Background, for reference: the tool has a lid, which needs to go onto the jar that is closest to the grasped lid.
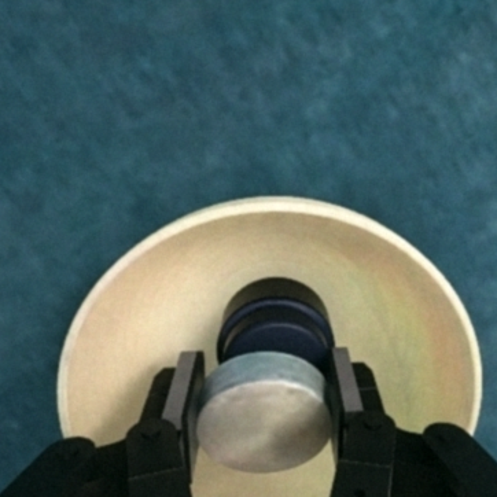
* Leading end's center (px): [265, 398]
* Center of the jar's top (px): [276, 370]
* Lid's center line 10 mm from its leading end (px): [265, 424]
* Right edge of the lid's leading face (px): [329, 397]
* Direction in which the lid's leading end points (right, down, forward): [-0.09, -0.55, 0.83]
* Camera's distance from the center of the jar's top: 19.6 cm
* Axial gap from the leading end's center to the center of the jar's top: 7.5 mm
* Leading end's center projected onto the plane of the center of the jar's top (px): [265, 385]

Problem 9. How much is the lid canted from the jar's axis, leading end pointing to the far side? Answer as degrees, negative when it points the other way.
-15

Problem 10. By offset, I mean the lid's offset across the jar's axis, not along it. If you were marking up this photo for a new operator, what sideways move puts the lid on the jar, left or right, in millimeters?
Right, 3.4 mm

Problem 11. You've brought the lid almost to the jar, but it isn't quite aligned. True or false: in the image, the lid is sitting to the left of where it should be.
True

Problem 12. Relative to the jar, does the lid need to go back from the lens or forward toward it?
Forward toward the lens, 5.5 mm.

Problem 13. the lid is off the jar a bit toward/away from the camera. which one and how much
away, 5.5 mm
